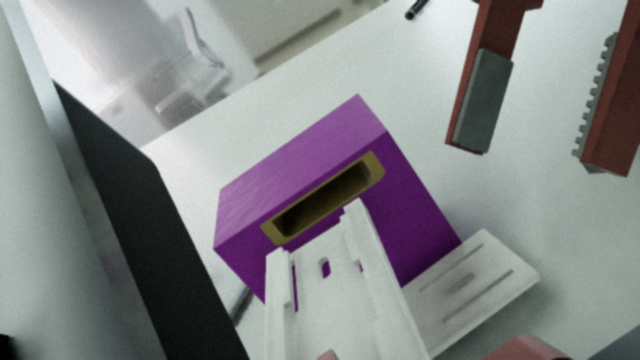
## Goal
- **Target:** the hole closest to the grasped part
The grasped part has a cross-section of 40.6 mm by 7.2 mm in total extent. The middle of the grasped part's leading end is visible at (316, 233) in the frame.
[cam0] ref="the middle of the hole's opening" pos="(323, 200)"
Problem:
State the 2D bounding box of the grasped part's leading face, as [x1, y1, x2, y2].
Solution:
[265, 196, 368, 268]
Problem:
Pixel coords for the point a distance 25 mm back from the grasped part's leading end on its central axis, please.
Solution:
(322, 266)
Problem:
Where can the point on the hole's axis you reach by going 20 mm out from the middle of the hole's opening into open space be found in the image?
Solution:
(330, 223)
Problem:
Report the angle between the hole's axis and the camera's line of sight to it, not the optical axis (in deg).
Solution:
26
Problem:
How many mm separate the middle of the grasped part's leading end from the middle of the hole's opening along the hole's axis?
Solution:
22.0 mm
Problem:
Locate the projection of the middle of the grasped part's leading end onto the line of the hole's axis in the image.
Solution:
(331, 225)
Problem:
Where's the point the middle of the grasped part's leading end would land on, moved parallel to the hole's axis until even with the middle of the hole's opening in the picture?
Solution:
(310, 207)
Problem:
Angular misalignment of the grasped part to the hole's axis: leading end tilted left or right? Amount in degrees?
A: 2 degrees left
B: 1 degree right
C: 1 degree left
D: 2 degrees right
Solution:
D
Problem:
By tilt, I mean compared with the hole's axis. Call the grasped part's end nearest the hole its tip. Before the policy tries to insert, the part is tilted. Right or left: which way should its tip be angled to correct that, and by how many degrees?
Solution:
Left, 2 degrees
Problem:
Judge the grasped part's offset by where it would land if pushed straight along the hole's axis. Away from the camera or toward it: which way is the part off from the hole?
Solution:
away
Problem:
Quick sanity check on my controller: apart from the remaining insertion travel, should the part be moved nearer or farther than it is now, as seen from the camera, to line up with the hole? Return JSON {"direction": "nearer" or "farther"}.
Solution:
{"direction": "nearer"}
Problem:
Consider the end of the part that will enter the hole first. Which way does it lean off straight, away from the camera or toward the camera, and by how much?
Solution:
Away from the camera, 3°
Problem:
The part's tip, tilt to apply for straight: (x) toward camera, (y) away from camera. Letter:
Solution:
x
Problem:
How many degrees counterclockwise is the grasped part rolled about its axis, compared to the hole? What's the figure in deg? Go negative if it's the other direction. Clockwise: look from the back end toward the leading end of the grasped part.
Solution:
-2
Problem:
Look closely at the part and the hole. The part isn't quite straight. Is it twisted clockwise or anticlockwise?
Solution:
clockwise
